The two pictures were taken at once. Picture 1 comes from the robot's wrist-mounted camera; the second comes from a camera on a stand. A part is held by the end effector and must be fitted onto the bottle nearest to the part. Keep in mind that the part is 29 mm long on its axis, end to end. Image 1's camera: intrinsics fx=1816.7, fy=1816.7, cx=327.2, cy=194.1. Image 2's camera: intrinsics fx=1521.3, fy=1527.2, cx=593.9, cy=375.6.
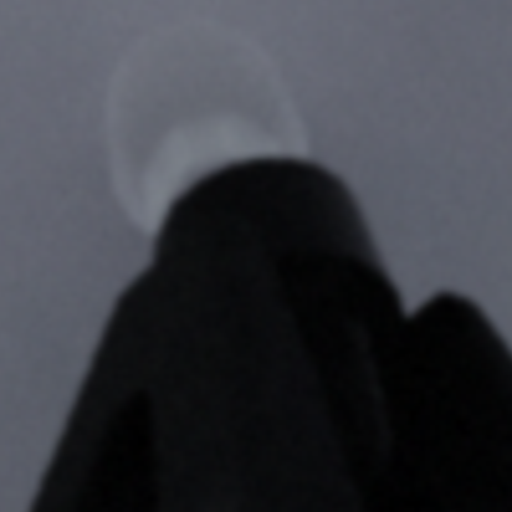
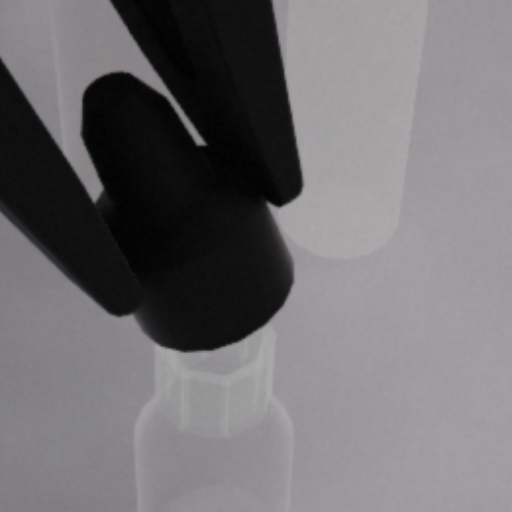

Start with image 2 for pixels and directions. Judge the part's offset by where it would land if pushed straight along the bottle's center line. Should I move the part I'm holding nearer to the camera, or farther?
I should move it farther.
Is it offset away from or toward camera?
Toward
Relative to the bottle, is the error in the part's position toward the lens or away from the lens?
Toward the lens
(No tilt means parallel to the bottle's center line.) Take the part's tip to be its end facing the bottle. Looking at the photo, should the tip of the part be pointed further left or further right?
It should be pointed further left.
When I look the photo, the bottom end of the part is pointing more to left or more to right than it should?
right
